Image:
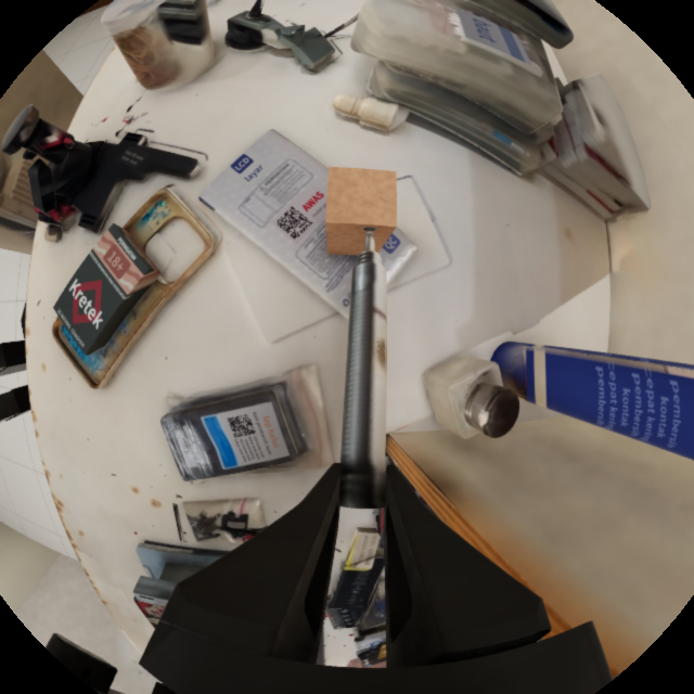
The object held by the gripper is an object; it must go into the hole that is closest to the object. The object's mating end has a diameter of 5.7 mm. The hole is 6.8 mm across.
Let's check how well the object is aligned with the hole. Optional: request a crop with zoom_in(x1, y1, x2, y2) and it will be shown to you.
zoom_in(300, 190, 410, 300)
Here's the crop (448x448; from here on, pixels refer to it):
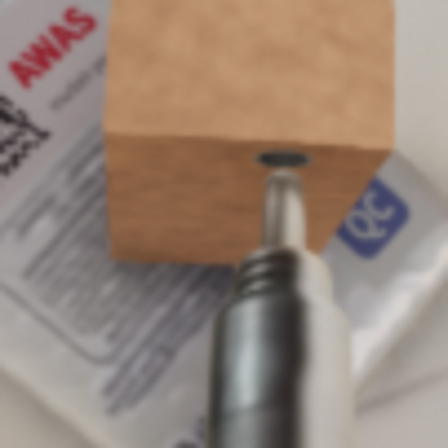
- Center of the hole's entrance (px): [283, 159]
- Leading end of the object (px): [284, 183]
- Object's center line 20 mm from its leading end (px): [282, 294]
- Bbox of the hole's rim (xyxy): [258, 151, 308, 166]
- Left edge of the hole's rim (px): [258, 158]
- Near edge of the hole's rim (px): [283, 151]
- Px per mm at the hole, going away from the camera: 2.2
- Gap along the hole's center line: 4.6 mm
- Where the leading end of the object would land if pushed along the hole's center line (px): [284, 151]
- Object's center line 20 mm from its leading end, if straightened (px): [280, 327]
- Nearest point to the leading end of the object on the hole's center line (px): [282, 190]

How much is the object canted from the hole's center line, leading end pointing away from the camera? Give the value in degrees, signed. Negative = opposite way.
+28

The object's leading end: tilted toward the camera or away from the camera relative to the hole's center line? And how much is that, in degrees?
Away, 28°

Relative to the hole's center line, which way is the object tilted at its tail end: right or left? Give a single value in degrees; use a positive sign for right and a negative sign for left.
0

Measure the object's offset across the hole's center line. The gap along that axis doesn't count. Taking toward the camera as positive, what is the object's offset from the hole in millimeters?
3.3 mm

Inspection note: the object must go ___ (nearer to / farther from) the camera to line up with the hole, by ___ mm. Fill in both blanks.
Farther from, 3.3 mm
